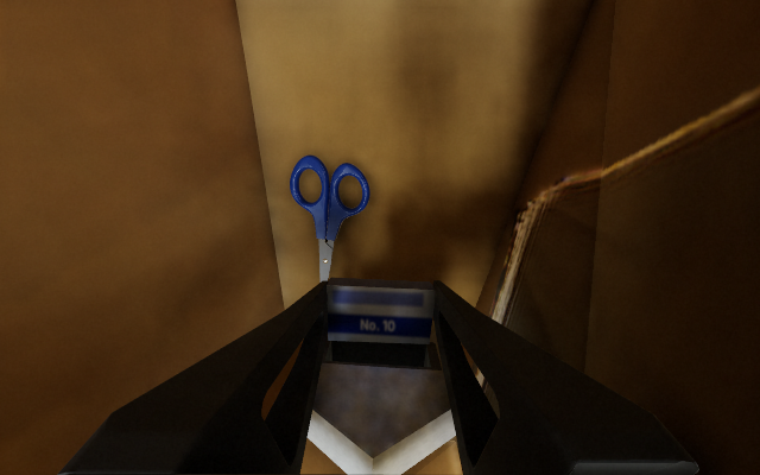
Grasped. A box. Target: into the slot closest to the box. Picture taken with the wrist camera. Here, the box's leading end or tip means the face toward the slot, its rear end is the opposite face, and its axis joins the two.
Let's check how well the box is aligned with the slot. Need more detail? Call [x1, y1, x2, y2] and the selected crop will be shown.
[260, 240, 480, 460]
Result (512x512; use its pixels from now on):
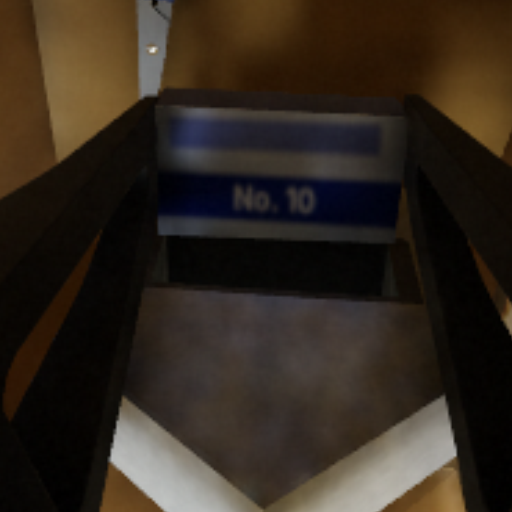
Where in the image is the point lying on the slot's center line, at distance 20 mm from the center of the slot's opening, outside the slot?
[278, 187]
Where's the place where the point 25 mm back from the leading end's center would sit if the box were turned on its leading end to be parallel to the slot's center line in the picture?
[281, 125]
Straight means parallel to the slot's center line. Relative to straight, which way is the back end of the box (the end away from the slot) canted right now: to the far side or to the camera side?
Far side
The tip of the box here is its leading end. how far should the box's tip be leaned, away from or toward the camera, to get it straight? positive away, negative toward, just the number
+13.9°
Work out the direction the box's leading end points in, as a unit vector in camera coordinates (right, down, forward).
[-0.05, 0.99, 0.11]
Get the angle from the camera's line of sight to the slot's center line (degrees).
43.2°
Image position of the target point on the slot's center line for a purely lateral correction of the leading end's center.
[276, 231]
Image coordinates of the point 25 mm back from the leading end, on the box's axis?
[281, 112]
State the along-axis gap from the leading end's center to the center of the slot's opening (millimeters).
8.5 mm
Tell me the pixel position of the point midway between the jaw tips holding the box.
[281, 117]
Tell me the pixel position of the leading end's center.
[276, 223]
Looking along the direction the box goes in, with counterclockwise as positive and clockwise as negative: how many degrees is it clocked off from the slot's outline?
1.7°
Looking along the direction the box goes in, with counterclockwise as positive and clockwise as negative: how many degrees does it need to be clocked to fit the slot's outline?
-1.7°
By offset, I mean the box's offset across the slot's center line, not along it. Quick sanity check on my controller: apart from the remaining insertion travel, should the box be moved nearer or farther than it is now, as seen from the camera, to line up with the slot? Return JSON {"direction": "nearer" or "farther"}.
{"direction": "nearer"}
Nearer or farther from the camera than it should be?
farther
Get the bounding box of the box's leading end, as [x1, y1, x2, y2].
[157, 204, 395, 245]
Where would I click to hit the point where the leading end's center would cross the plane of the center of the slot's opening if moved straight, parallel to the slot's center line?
[275, 253]
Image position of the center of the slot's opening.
[275, 261]
